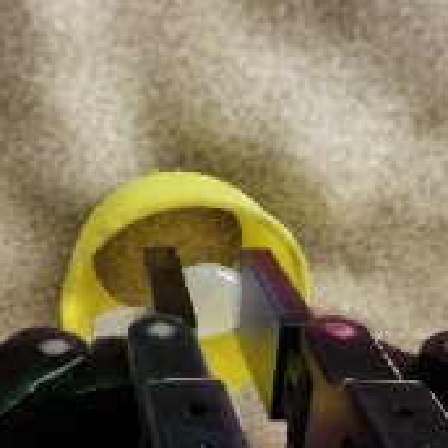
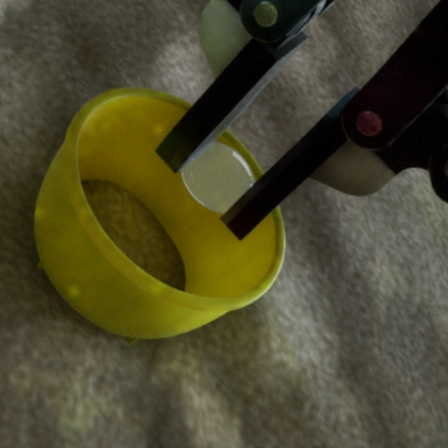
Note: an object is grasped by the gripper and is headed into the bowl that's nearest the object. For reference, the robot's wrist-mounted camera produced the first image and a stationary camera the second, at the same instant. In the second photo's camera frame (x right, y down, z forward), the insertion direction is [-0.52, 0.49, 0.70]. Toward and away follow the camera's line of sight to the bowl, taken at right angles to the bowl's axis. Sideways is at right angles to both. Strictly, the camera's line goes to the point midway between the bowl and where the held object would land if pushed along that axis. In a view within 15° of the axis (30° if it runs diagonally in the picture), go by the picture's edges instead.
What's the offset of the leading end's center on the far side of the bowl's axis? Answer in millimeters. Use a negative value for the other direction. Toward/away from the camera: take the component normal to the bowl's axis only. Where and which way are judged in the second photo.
6.2
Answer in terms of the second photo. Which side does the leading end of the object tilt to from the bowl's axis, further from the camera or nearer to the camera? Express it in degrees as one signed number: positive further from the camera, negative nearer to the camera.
2
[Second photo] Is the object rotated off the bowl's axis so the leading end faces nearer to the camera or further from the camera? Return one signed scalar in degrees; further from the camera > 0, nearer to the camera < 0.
2
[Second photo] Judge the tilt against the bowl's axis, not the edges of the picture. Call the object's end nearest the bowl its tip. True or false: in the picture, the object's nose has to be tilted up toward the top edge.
True
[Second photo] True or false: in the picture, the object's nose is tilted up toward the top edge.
False
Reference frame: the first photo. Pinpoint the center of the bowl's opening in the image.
(186, 310)
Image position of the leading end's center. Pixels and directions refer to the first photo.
(203, 292)
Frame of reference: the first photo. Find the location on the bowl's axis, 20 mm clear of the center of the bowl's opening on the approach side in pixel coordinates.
(202, 362)
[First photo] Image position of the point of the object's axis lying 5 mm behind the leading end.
(206, 305)
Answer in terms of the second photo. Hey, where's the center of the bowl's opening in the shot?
(182, 191)
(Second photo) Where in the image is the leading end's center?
(210, 184)
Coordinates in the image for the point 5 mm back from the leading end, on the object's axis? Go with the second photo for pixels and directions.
(222, 172)
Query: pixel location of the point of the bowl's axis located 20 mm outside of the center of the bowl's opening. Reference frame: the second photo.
(232, 142)
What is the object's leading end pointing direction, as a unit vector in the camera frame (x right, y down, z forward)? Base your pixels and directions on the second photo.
[-0.48, 0.50, 0.72]
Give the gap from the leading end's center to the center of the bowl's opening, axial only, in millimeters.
2.5 mm
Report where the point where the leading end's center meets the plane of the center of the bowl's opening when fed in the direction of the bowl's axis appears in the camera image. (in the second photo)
(204, 190)
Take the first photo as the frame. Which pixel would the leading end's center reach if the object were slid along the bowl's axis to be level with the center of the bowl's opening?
(201, 287)
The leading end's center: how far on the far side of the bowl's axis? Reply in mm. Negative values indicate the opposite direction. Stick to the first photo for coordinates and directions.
-5.0
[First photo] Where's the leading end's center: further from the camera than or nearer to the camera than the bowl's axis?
Nearer
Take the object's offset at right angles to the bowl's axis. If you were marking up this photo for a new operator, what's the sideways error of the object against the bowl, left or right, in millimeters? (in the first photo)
Right, 5.0 mm
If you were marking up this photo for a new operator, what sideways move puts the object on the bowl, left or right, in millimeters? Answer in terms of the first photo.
Left, 5.0 mm
